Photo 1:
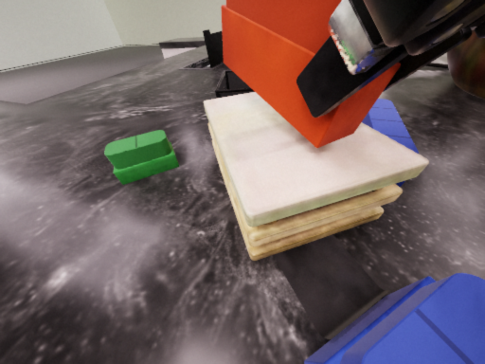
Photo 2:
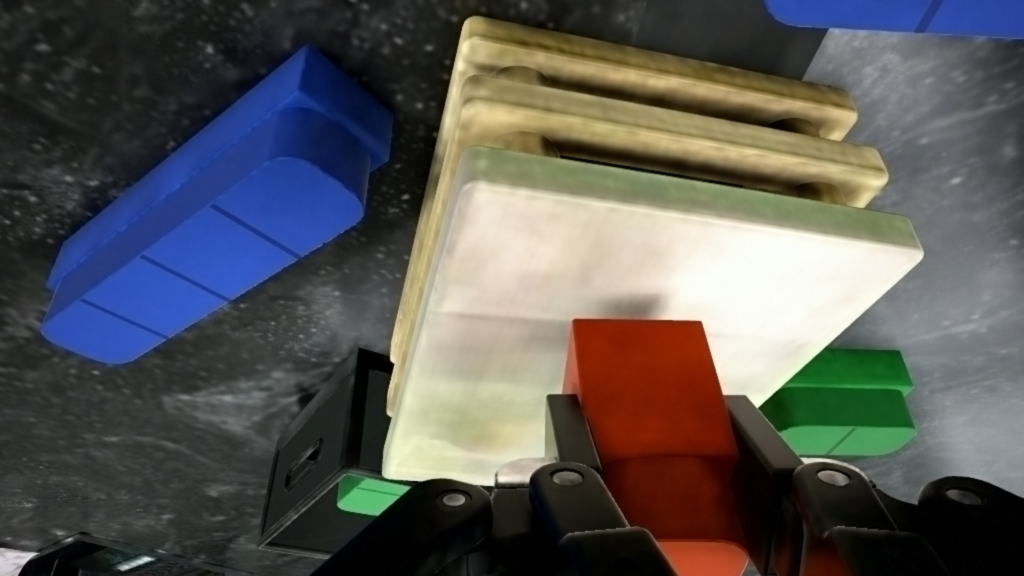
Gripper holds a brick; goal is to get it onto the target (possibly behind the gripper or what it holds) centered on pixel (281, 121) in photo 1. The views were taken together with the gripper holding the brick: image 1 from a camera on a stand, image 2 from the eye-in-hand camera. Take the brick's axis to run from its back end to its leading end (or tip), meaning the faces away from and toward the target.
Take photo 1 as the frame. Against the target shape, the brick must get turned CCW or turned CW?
CW
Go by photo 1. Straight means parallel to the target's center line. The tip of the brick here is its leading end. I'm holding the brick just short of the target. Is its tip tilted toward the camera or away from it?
Away from the camera.
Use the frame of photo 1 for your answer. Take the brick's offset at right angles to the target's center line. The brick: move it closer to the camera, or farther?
Closer
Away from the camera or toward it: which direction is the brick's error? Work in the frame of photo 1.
Away from the camera.
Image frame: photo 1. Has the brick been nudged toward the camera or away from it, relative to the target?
Away from it
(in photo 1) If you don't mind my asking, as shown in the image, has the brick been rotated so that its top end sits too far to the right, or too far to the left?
Its top end sits 8° too far to the right.
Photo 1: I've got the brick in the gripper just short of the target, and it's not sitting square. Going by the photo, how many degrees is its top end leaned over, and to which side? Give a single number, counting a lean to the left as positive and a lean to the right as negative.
-8°
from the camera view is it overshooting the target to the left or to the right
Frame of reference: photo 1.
to the left
